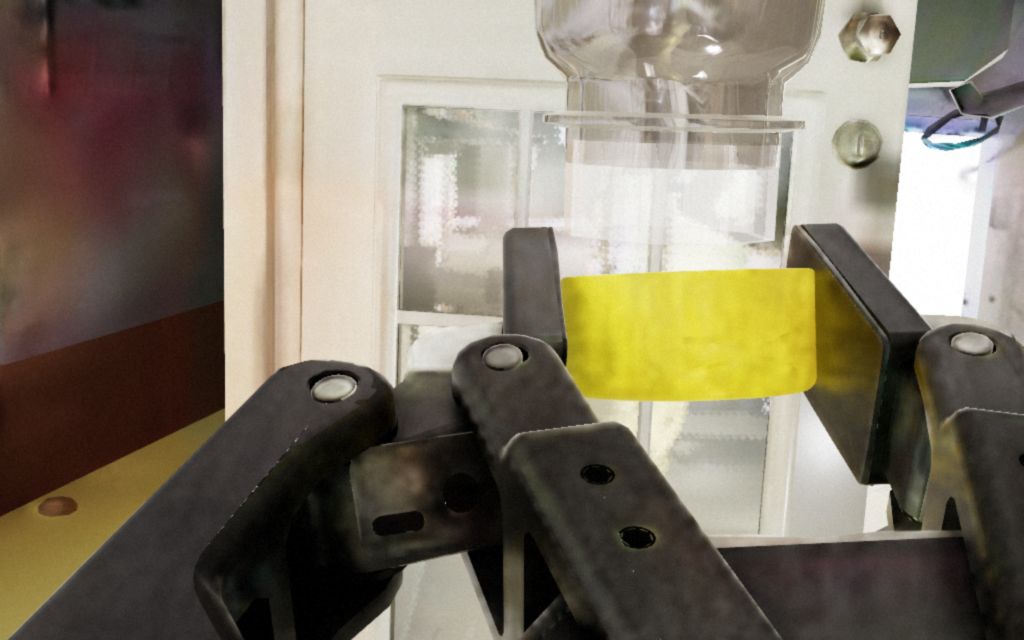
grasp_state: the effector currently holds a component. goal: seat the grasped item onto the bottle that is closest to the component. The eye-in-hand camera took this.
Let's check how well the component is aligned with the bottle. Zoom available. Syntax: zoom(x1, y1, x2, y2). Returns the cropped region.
zoom(544, 150, 1024, 630)
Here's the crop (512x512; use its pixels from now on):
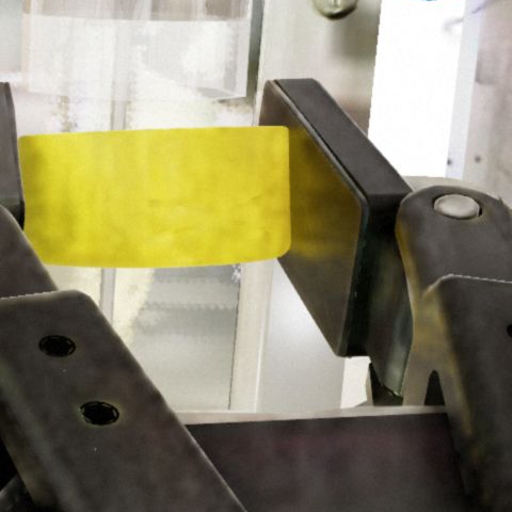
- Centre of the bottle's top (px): (129, 91)
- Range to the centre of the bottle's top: 15.9 cm

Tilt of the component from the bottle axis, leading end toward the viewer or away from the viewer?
Away

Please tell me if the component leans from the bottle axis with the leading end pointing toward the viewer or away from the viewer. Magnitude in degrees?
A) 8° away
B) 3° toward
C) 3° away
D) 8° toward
A
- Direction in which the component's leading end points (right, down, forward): [-0.03, -1.00, -0.02]
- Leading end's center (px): (150, 131)

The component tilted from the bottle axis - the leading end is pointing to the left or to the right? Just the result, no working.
Left

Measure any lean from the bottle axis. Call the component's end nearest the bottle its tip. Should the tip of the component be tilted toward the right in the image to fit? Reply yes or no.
yes
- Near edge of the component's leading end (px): (150, 128)
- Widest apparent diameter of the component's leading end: 270 px
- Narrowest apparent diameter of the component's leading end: 7 px
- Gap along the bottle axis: 5.1 mm
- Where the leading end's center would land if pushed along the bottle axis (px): (153, 92)
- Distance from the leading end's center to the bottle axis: 3.0 mm
